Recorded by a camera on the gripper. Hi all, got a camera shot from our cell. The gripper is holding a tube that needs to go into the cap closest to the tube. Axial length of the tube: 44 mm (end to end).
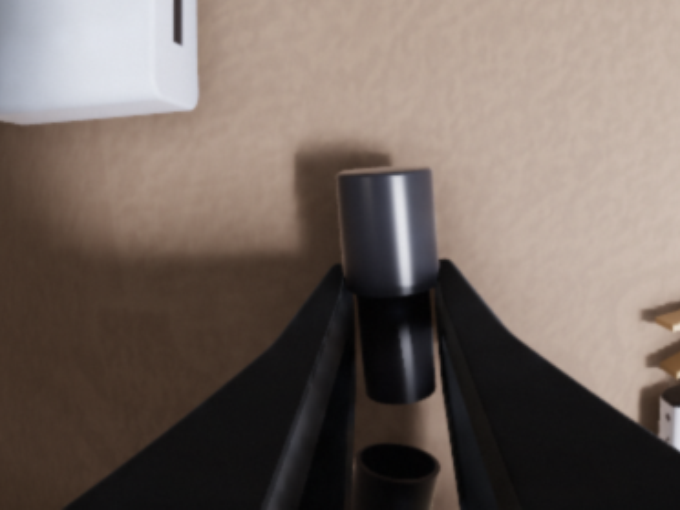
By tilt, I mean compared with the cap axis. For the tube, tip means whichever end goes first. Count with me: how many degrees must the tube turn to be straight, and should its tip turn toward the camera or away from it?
5 degrees, toward the camera.
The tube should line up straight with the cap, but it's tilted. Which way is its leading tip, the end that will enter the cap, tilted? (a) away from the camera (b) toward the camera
a
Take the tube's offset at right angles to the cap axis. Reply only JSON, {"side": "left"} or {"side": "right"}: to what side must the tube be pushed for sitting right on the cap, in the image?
{"side": "right"}
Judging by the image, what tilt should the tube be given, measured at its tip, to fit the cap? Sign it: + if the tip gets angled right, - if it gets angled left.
-12°
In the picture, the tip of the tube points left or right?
right
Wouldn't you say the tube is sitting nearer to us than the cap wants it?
Yes
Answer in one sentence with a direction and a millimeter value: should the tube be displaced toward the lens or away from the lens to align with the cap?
It should be displaced 2.7 mm away from the lens.
